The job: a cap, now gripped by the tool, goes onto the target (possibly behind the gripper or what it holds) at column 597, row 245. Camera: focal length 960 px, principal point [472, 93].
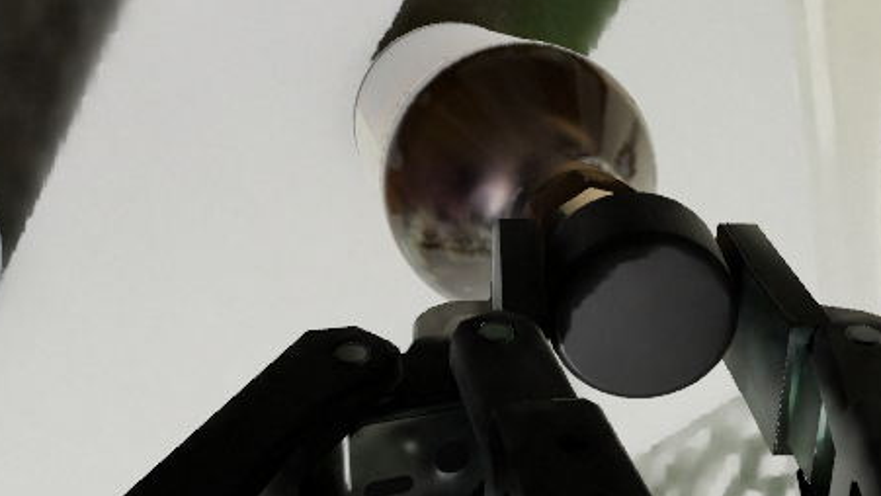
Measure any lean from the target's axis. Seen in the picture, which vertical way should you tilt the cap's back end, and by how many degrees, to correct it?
Up, 12.2°
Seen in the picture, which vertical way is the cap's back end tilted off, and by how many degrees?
Down, 12.2°
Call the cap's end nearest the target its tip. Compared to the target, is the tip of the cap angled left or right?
Right.
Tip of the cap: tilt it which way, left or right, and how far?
10.5° to the left
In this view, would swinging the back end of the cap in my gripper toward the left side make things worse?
Yes
